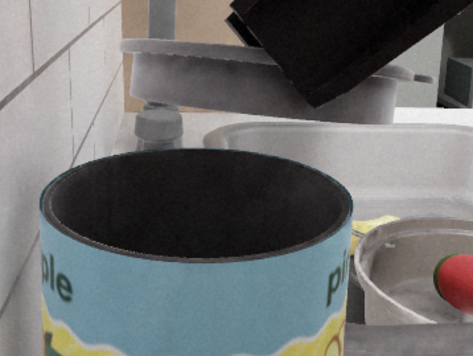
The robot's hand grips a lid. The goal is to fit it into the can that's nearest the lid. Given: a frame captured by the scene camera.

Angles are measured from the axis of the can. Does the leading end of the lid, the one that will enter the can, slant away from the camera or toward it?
toward
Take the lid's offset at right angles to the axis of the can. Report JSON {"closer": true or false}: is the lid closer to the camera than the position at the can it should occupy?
{"closer": false}
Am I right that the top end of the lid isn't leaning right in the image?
No
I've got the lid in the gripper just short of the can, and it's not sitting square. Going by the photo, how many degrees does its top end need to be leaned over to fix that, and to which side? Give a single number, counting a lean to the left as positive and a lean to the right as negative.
4°
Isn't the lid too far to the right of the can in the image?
Yes
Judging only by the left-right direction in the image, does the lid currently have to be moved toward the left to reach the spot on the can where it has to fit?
Yes
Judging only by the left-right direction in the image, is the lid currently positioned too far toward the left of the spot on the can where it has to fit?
No
